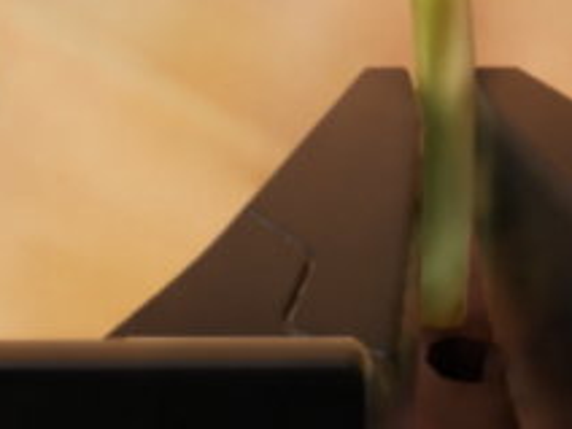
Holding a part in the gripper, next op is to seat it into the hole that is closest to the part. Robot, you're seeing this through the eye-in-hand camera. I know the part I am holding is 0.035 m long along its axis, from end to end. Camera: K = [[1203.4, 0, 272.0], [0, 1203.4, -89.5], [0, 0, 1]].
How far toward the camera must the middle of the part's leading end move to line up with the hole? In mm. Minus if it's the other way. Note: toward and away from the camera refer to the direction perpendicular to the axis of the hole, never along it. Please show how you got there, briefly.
Leading end at (436, 317), hole at (464, 359)
Gap along the axis ≈ 1.7 mm
Pushed straight in, it lands at (435, 333)
Its miss has a component of 20.6 px away from the camera
Scale that way ≈ 7.13 px/mm
Offset = 20.6 / 7.13 = 2.9 mm
So: +2.9
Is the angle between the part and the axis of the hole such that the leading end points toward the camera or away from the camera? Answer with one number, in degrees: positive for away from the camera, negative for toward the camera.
-11
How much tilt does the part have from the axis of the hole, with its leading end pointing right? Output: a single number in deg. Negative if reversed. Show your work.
Leading end at (436, 317)
20 mm back along its center line: (436, 97)
If it were straight, that would be at (456, 115)
The difference has a component of 23.2 px left
At about 11.79 px/mm, that's 23.2 / 11.79 = 2.0 mm
Its tail end leans asin(2.0 / 20) = 6° that way, so its leading end points right
So: +6
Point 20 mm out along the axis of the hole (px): (486, 154)
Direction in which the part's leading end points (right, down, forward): [0.01, 1.00, 0.09]
